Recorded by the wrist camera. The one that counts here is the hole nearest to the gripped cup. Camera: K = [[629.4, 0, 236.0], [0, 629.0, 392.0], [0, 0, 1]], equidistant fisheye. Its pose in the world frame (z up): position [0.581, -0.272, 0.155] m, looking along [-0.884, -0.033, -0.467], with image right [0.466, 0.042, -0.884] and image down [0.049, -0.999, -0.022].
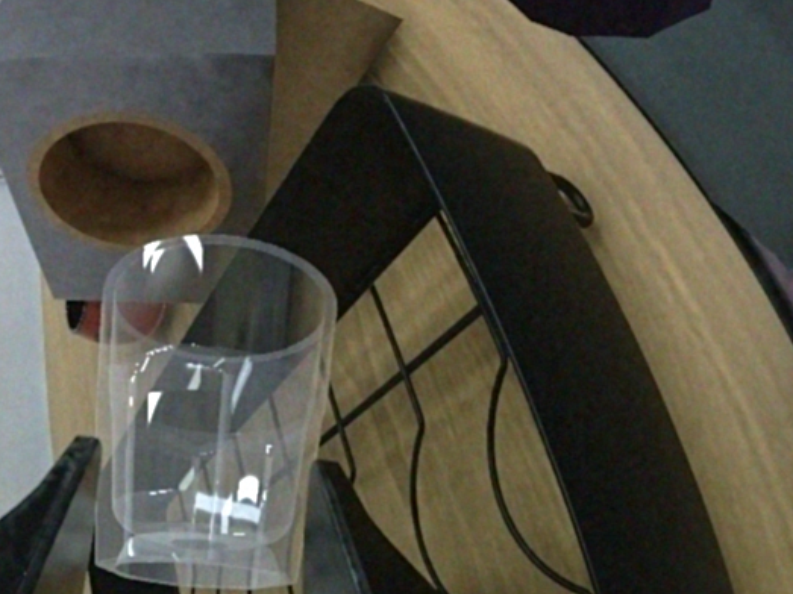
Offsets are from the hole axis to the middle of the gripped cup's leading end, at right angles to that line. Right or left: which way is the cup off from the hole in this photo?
It's off to the right.
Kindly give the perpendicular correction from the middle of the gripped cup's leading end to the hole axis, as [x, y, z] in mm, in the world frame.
[-31.3, -7.7, 25.0]
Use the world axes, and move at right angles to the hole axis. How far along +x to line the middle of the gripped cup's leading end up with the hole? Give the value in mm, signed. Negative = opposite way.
-31.3
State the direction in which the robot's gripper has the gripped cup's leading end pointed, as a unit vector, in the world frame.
[-0.38, 0.90, -0.23]
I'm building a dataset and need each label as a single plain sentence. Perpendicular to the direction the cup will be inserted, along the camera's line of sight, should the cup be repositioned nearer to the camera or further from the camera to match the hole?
It should be repositioned further from the camera.
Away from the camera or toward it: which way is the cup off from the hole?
toward
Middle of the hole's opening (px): (127, 190)
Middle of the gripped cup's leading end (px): (219, 307)
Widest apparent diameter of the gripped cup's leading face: 234 px
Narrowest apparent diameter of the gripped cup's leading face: 125 px
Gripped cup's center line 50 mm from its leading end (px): (204, 483)
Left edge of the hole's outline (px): (38, 180)
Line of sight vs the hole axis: 48°
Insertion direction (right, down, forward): [0.05, -0.90, 0.42]
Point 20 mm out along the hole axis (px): (118, 233)
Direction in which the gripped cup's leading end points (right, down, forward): [0.06, -0.91, 0.41]
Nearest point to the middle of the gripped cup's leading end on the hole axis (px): (99, 334)
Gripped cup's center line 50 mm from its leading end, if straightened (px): (206, 483)
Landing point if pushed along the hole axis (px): (231, 157)
